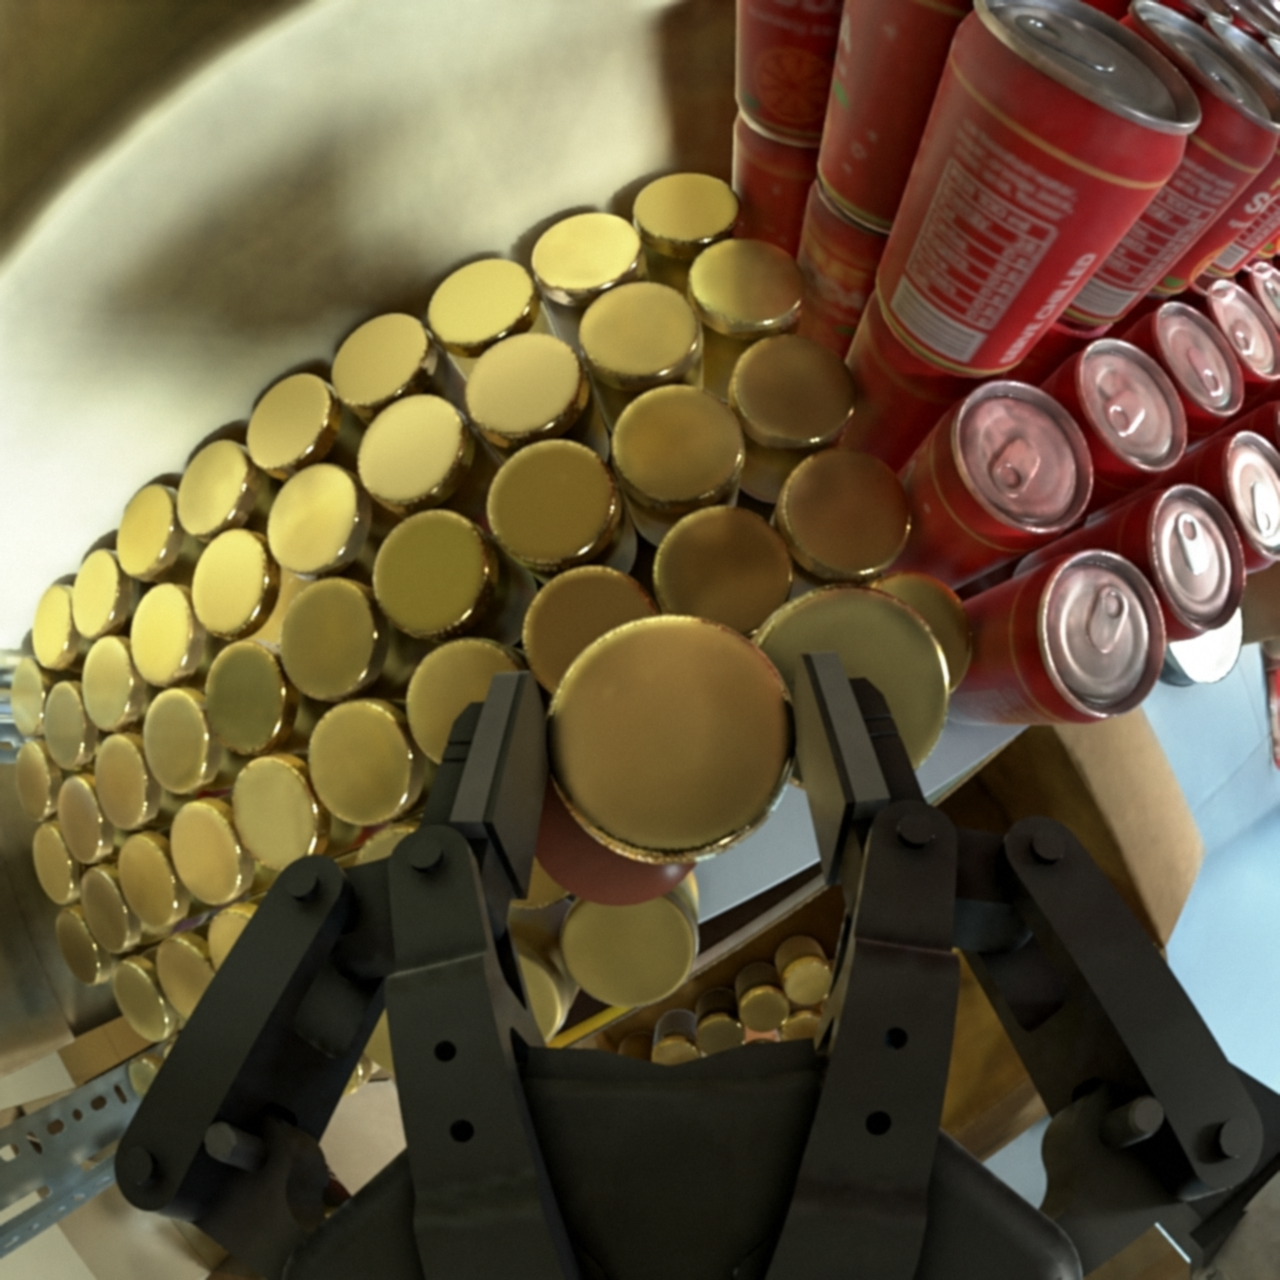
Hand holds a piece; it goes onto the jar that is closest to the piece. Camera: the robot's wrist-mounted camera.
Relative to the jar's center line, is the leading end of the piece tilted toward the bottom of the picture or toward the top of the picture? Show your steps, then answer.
Leading end at [671, 741]
10 mm back along its center line: [669, 729]
If it were straight, that would be at [669, 744]
The difference has a component of 15.1 px toward the top of the picture
At about 5.16 px/mm, that's 15.1 / 5.16 = 2.9 mm
Its tail end leans asin(2.9 / 10) = 17° that way, so its leading end points toward the bottom of the picture
Final answer: Down
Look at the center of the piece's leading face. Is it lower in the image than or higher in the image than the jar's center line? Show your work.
Leading end at [671, 741], jar at [614, 817]
Gap along the axis ≈ 10.9 mm
Pushed straight on, it lands at [673, 738]
Its miss has a component of 79.4 px toward the top of the picture
Scale that way ≈ 4.34 px/mm
Offset = 79.4 / 4.34 = 18.3 mm
Final answer: Higher
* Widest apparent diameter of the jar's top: 187 px
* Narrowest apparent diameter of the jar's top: 177 px
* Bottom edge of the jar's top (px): [614, 907]
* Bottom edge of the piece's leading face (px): [669, 864]
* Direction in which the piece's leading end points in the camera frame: [0.09, 0.39, 0.92]
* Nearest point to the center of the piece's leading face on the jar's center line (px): [607, 826]
